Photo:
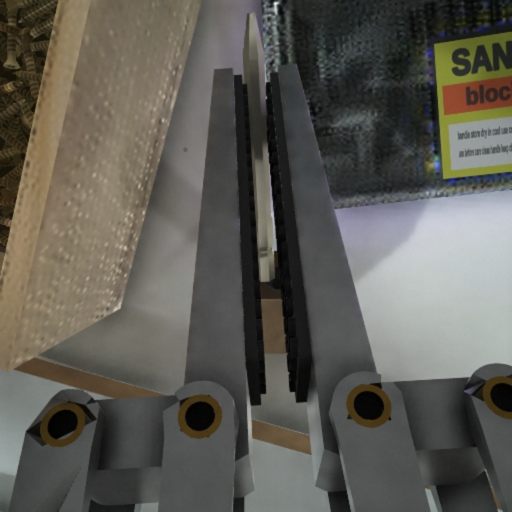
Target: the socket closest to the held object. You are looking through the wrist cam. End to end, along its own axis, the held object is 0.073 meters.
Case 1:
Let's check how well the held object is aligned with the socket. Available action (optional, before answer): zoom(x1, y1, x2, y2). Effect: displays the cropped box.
zoom(190, 170, 330, 310)
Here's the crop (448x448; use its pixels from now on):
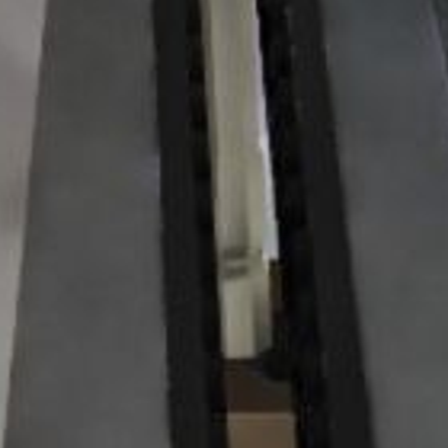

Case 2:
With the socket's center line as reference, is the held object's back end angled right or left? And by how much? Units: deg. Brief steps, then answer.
Leading end at (240, 340)
30 mm back along its center line: (224, 45)
If it were straight, that would be at (254, 89)
The difference has a component of 35.5 px left
At about 11.9 px/mm, that's 35.5 / 11.9 = 3.0 mm
Its back end leans asin(3.0 / 30) = 6° that way, so its leading end points right
=> 6 degrees left

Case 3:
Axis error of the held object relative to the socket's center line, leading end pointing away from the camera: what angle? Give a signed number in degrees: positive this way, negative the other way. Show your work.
Leading end at (240, 340)
30 mm back along its center line: (224, 45)
If it were straight, that would be at (254, 89)
The difference has a component of 51.1 px away from the camera
At about 7.29 px/mm, that's 51.1 / 7.29 = 7.0 mm
Its back end leans asin(7.0 / 30) = 13° that way, so its leading end points towards the camera
=> -13

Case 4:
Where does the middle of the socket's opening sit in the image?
(291, 345)

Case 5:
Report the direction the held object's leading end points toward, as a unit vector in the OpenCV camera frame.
[0.05, 0.86, 0.51]

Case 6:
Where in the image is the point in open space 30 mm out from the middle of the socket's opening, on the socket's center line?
(313, 96)

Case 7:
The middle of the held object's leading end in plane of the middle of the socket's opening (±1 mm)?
Yes

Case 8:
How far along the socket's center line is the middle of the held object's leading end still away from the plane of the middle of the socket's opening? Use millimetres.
0.8 mm

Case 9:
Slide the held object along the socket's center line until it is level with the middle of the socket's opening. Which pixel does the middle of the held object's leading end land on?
(239, 346)

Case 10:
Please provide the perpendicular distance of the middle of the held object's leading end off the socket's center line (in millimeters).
4.9
